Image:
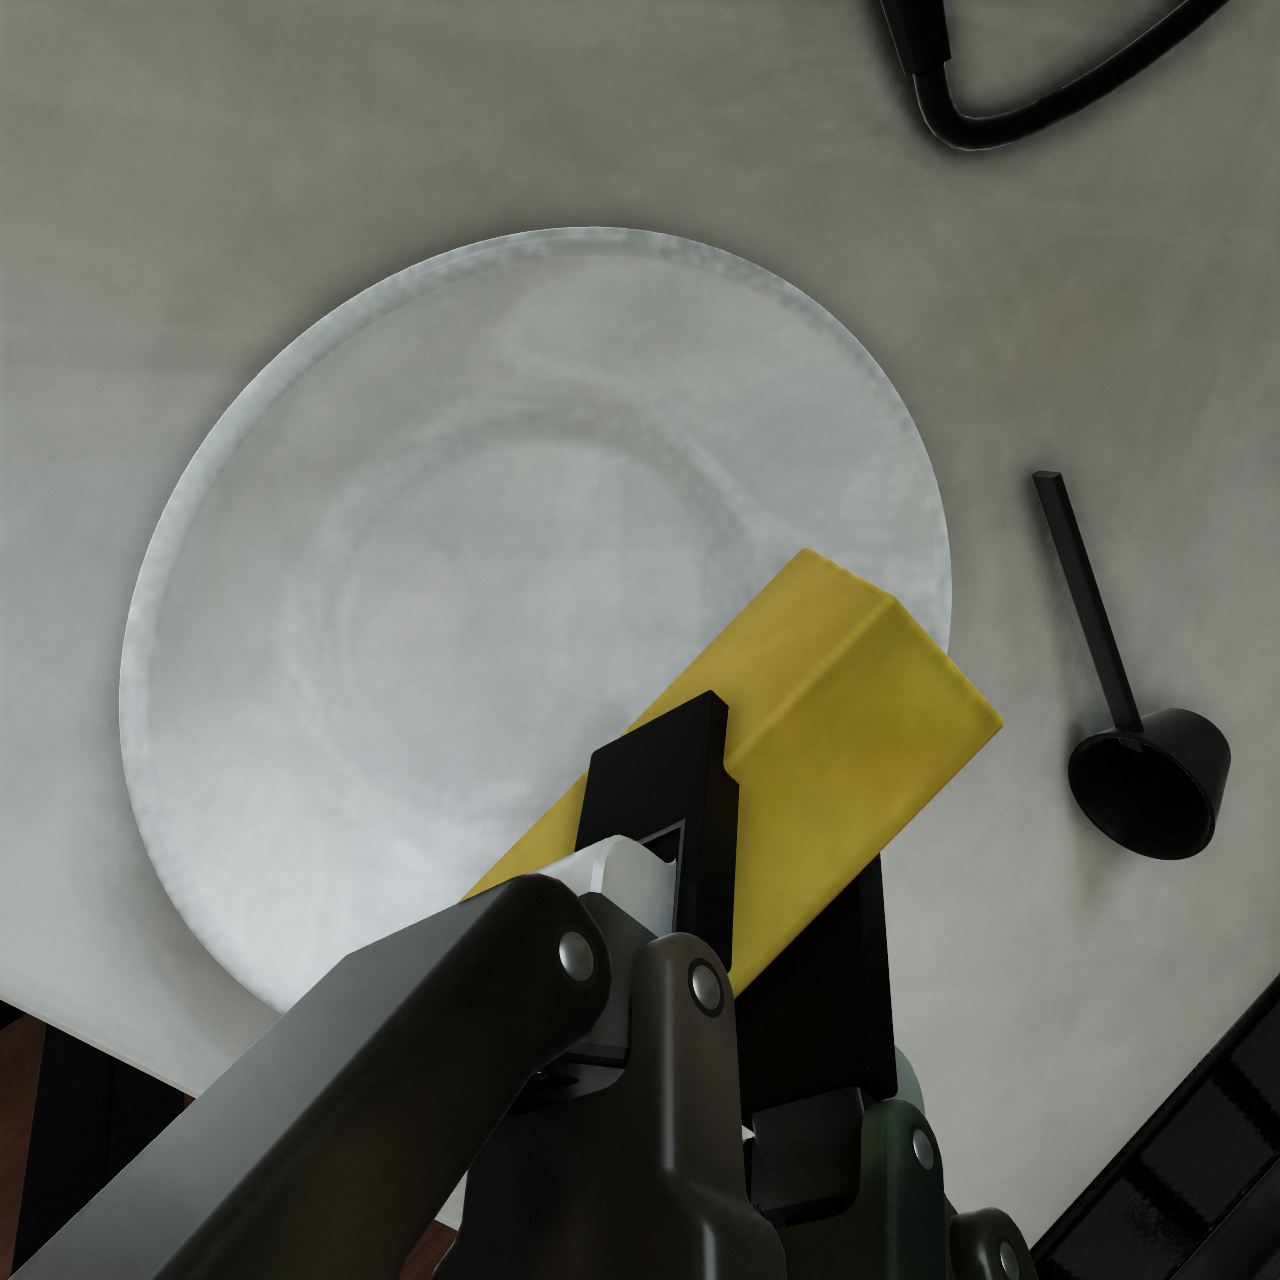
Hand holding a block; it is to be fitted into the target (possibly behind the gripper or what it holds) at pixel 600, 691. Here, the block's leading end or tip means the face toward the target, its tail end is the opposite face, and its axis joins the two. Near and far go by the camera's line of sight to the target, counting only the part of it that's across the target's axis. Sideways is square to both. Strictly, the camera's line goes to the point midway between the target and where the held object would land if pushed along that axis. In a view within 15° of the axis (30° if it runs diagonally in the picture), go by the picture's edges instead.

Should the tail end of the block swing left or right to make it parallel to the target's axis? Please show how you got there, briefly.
Leading end at (667, 799)
20 mm back along its center line: (715, 867)
If it were straight, that would be at (725, 864)
The difference has a component of 9.2 px left
At about 7.37 px/mm, that's 9.2 / 7.37 = 1.2 mm
Its tail end leans asin(1.2 / 20) = 3° that way, so its leading end points right
Final answer: Right

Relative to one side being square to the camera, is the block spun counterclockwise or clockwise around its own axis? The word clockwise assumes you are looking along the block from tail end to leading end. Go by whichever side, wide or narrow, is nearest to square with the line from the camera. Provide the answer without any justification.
Counterclockwise

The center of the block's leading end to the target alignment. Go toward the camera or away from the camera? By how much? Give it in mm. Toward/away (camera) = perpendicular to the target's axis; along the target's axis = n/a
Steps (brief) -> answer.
Leading end at (667, 799), target at (600, 691)
Gap along the axis ≈ 12.5 mm
Pushed straight in, it lands at (636, 765)
Its miss has a component of 78.1 px away from the camera
Scale that way ≈ 5.33 px/mm
Offset = 78.1 / 5.33 = 14.7 mm
Final answer: Toward, 14.7 mm
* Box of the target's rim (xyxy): [158, 256, 939, 1043]
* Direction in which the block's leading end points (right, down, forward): [-0.31, -0.33, 0.89]
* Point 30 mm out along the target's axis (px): (679, 772)
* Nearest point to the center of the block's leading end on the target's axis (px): (630, 722)
